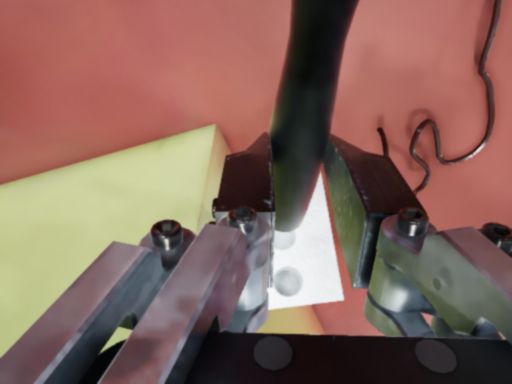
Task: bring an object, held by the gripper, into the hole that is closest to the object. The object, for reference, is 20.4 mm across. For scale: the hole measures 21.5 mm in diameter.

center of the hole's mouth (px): (281, 235)
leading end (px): (283, 213)
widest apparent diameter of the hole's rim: 29 px
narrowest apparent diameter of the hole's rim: 28 px
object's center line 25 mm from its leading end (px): (287, 191)
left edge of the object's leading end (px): (263, 213)
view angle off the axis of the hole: 10 deg
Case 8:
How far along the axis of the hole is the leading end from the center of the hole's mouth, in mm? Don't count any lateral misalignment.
Can't tell exactly when looking along the axis: about 92 to 122 mm. A side view would settle it.
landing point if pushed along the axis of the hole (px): (280, 246)
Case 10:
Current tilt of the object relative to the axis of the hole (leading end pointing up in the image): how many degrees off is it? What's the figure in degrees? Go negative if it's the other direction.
-8
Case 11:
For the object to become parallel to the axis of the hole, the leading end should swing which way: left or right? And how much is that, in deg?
2 deg right
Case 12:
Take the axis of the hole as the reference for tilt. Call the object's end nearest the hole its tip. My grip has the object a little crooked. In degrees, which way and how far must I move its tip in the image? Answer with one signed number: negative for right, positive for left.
-2°
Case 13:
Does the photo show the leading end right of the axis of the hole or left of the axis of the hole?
left
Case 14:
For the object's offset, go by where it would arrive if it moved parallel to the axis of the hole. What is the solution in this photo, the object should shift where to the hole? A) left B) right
B
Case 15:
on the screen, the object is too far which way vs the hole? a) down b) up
a
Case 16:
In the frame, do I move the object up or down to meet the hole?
up
